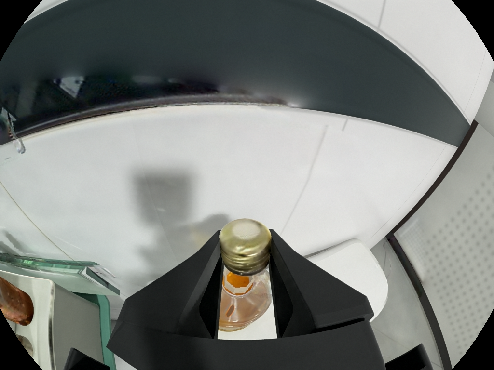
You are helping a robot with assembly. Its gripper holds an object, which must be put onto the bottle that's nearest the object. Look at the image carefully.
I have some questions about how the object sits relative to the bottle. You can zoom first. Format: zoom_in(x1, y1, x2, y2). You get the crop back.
zoom_in(200, 220, 300, 320)
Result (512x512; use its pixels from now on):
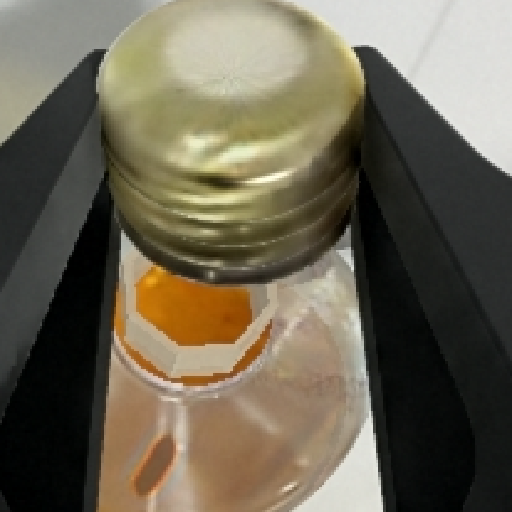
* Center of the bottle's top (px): (200,284)
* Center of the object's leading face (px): (234,181)
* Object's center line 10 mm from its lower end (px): (234,129)
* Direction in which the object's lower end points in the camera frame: [-0.01, 0.83, 0.55]
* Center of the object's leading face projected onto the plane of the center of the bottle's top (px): (203,273)
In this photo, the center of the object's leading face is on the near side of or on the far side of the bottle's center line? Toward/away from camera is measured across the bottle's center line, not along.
Far side
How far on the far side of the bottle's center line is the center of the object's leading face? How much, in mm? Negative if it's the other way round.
1.7
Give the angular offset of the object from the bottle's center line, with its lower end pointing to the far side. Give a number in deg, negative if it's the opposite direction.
-8.6
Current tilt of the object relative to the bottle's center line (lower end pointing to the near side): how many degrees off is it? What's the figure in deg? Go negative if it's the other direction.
8.6
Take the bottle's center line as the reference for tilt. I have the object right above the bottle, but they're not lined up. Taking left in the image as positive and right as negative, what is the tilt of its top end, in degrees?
9.9°
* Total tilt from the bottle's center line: 13.1°
